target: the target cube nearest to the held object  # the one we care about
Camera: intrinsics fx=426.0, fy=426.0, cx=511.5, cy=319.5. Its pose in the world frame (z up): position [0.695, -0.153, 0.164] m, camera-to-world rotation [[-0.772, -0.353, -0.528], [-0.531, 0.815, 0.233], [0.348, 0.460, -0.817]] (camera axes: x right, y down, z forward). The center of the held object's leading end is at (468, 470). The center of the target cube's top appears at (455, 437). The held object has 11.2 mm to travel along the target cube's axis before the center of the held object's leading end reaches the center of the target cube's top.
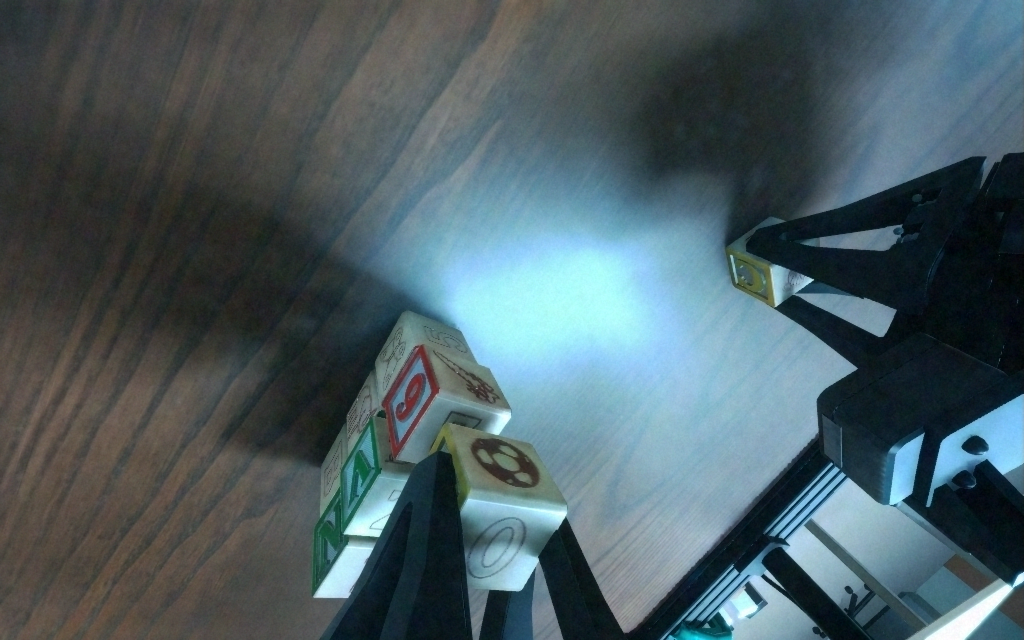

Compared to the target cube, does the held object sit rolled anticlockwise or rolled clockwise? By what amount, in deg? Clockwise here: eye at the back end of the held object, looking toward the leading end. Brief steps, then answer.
Across its leading end, its midline runs from (424, 461) to (509, 478)
Matched to the target cube, that would run from (425, 458) to (507, 480)
So it's rolled about 4° anticlockwise
=> 4° anticlockwise
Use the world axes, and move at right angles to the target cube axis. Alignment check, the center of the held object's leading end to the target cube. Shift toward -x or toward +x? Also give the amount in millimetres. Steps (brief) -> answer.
Move to the right ≈ -0.5 mm, along [-0.71, -0.71, 0.00]
Move away from the viewer ≈ -4.1 mm, along [-0.71, 0.71, 0.00]
x: -0.5 × -0.71 + -4.1 × -0.71 = 3.3 mm
=> 3.3 mm +x
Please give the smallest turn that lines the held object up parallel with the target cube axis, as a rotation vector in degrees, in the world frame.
[-5, -5, 0]
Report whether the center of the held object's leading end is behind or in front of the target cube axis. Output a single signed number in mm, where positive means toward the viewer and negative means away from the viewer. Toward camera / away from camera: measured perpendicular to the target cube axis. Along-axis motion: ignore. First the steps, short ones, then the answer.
Leading end at (468, 470), target cube at (455, 437)
Gap along the axis ≈ 11.2 mm
Pushed straight on, it lands at (460, 445)
Its miss has a component of 8.9 px away from the viewer
Scale that way ≈ 2.14 px/mm
Offset = 8.9 / 2.14 = 4.2 mm
=> -4.2
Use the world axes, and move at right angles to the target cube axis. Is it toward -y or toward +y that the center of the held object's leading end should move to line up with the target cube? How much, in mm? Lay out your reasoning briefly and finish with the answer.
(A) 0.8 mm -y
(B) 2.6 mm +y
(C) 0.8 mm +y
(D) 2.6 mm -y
Move to the right ≈ -0.5 mm, along [-0.71, -0.71, 0.00]
Move away from the viewer ≈ -4.1 mm, along [-0.71, 0.71, 0.00]
y: -0.5 × -0.71 + -4.1 × 0.71 = -2.6 mm
=> D
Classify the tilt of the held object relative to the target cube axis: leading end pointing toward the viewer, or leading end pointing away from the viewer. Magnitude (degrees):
7° away
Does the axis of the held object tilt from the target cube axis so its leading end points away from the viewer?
yes
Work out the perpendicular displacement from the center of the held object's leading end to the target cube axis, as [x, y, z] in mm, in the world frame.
[3.3, -2.6, 0.0]
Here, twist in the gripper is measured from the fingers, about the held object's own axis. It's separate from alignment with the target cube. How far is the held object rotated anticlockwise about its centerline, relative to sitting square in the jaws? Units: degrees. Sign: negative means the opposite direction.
+4
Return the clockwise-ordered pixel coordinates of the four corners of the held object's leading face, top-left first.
(445, 419), (529, 440), (489, 514), (404, 500)
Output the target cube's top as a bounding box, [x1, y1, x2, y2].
[393, 391, 514, 476]
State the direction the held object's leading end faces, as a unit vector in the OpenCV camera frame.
[-0.33, -0.35, 0.88]
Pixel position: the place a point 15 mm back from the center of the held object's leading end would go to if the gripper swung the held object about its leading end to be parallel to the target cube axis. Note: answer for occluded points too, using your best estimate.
(482, 509)
